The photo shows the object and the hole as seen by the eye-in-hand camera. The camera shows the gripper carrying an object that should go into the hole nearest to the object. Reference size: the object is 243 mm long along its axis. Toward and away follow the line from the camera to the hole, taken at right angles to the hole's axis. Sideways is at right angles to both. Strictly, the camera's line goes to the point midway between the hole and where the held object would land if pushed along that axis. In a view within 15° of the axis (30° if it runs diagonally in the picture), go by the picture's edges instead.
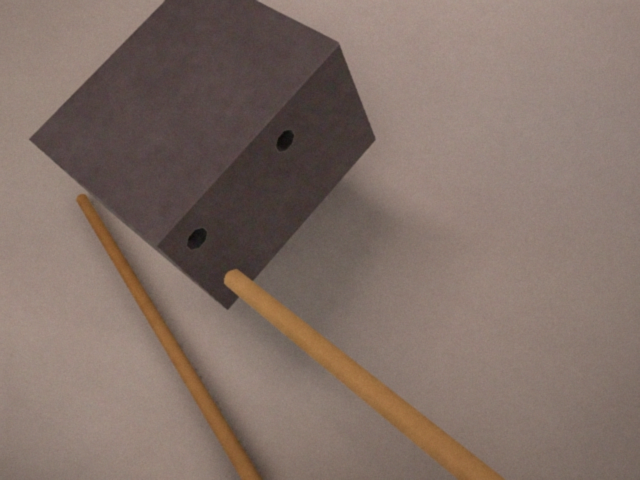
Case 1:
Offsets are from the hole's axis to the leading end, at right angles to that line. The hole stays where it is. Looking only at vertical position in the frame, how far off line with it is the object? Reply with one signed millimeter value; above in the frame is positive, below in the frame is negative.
-2 mm
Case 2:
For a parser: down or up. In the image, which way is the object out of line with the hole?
down
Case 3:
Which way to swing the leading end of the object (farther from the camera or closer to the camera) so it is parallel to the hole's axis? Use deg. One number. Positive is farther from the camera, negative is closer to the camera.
1
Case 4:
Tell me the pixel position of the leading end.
(229, 275)
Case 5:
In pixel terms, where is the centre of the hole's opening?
(197, 238)
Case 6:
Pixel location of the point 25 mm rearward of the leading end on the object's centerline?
(304, 336)
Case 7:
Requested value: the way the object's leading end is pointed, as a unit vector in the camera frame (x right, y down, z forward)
[-0.72, -0.51, 0.47]
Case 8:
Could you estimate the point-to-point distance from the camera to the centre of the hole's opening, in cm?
17.8 cm
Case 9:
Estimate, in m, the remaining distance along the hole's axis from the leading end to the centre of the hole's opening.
0.013 m
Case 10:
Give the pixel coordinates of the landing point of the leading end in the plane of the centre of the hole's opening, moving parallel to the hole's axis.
(193, 246)
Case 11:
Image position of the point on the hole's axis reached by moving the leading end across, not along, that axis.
(233, 267)
